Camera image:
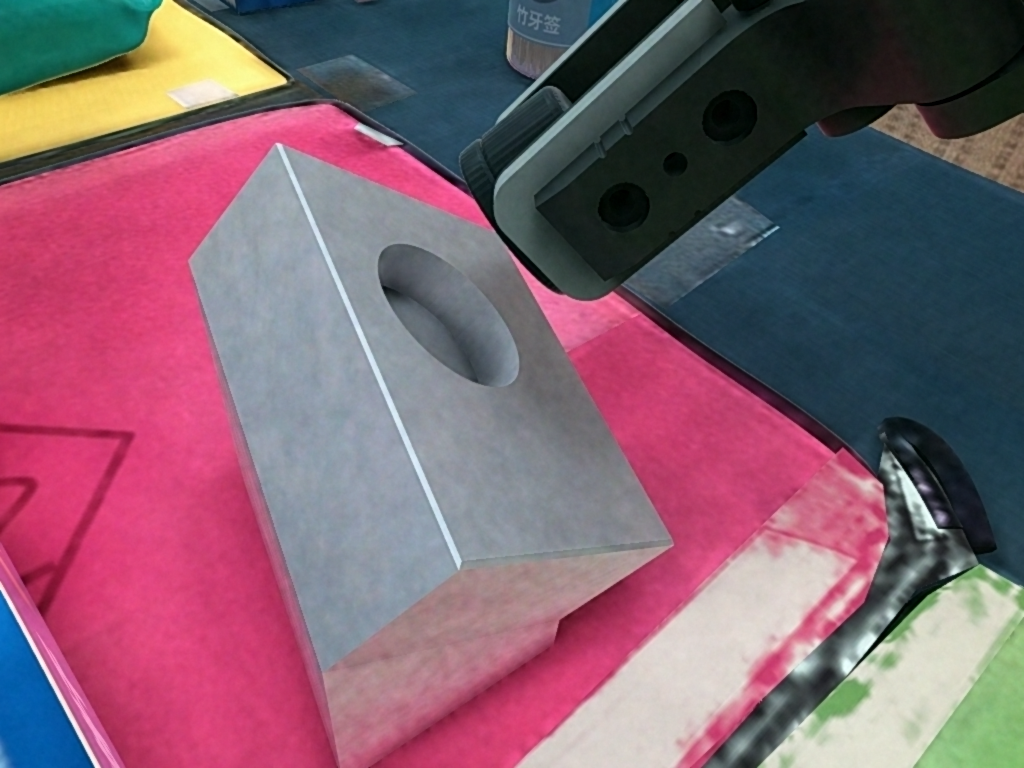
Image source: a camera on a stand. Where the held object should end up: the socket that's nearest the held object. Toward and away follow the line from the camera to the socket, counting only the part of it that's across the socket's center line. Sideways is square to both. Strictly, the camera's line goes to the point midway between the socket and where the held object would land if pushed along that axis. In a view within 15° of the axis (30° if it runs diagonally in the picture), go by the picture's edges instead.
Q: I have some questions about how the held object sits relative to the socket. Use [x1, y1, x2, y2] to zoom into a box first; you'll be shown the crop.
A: [230, 40, 650, 460]
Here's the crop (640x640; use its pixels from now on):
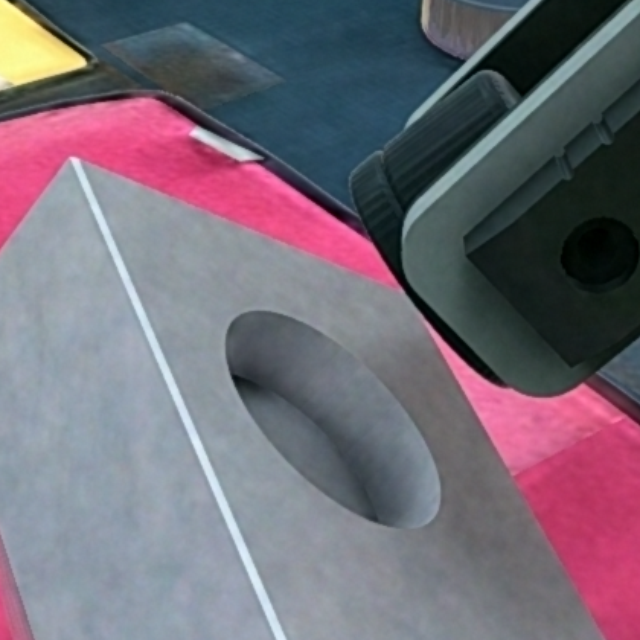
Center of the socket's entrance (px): [338, 416]
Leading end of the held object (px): [431, 283]
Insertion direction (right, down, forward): [-0.67, 0.59, 0.44]
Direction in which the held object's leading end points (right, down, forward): [-0.78, 0.54, 0.31]
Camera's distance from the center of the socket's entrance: 14.1 cm
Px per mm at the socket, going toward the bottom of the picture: 8.7
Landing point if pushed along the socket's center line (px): [312, 403]
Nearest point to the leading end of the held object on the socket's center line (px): [457, 299]

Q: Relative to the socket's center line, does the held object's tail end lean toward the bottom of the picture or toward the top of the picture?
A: Down

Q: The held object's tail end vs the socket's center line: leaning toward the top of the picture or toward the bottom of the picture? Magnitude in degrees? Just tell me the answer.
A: 7° down

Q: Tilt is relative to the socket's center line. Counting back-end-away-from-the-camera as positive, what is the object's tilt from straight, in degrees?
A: 7 degrees

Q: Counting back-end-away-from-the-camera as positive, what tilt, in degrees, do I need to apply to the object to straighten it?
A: -7 degrees

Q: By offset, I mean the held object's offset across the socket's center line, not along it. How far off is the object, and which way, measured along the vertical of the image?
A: 3 mm toward the top

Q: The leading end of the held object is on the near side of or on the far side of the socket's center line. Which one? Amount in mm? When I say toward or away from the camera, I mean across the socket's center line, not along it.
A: 2 mm to the near side
